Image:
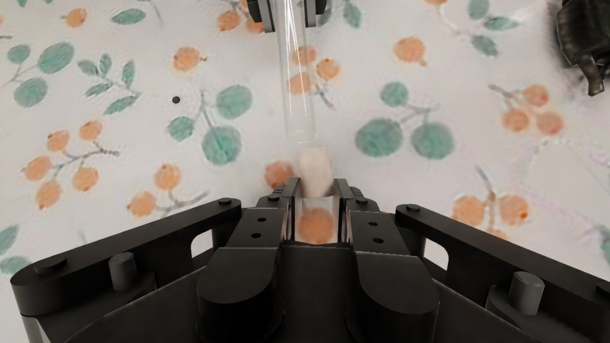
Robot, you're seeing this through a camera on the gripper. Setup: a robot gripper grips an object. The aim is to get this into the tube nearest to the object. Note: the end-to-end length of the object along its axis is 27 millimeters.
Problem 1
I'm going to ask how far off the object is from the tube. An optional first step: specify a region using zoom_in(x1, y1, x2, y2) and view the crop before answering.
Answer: zoom_in(260, 110, 370, 220)
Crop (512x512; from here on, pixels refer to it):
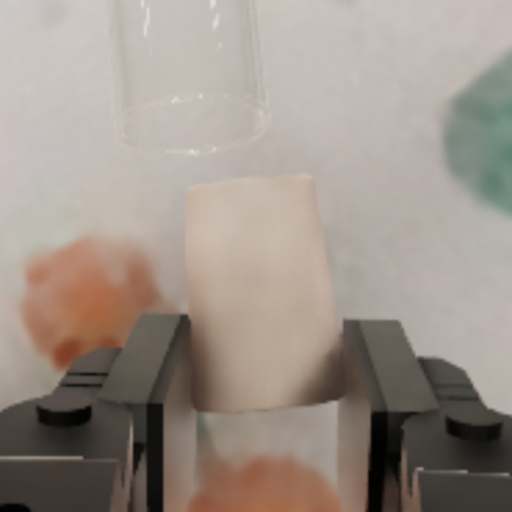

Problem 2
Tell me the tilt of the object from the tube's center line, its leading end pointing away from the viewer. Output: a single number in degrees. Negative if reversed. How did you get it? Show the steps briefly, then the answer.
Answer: If it were straight, the object would be seen about 72° from end-on
It's seen about 85° from end-on
Its tail end leans 85 - 72 = 13° away from the viewer, so its leading end points toward the viewer
Final answer: -13
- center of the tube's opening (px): (192, 130)
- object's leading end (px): (248, 182)
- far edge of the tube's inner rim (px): (196, 154)
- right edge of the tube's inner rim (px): (262, 123)
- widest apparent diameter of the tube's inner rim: 137 px
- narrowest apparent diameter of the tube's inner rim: 50 px
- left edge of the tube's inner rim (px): (123, 137)
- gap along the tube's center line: 7.3 mm
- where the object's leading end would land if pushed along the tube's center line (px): (242, 126)
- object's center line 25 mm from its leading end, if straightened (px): (270, 385)
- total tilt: 13°
